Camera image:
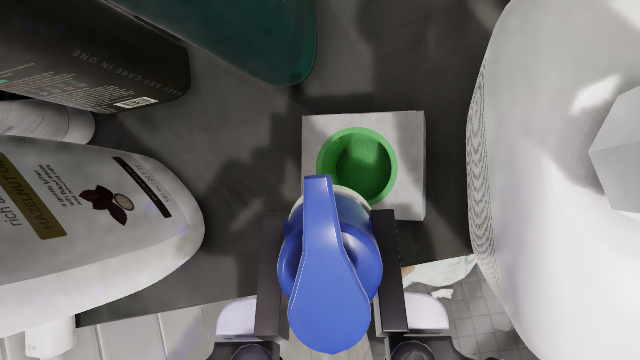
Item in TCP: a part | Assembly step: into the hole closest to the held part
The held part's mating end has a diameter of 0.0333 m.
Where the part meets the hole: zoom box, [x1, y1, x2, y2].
[220, 100, 480, 360]
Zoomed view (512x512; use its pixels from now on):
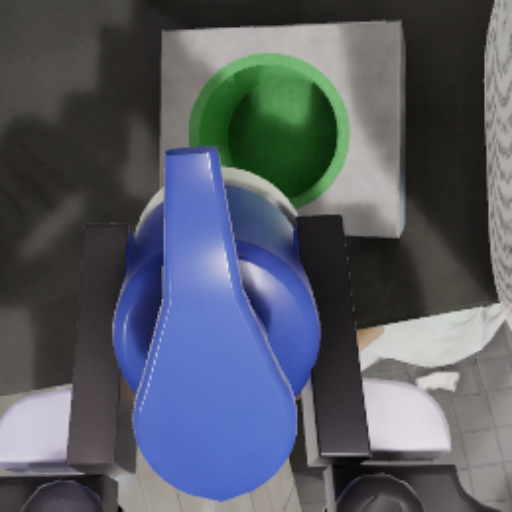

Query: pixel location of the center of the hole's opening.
(266, 133)

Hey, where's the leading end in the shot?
(220, 245)

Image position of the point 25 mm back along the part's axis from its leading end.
(219, 298)

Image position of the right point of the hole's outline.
(337, 132)

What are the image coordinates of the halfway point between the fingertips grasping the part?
(214, 233)

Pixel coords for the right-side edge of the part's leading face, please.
(304, 240)

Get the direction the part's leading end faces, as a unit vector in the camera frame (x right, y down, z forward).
[0.03, -0.24, 0.97]

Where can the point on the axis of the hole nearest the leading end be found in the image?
(226, 125)

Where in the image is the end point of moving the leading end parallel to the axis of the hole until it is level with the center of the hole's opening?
(262, 229)

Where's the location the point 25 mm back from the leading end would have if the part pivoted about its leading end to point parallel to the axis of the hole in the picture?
(181, 260)

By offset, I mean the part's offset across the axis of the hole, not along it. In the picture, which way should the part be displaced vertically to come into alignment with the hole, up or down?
Up

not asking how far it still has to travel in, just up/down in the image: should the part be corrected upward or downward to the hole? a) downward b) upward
b

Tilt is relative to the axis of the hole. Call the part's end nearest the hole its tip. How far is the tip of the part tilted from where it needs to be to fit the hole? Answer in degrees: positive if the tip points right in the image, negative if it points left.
-14°

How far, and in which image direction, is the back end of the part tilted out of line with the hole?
14° to the right

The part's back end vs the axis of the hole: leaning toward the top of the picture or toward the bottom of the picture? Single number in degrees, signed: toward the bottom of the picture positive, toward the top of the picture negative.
+14

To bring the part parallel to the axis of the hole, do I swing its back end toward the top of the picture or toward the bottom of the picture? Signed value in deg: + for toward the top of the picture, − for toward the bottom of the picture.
+14
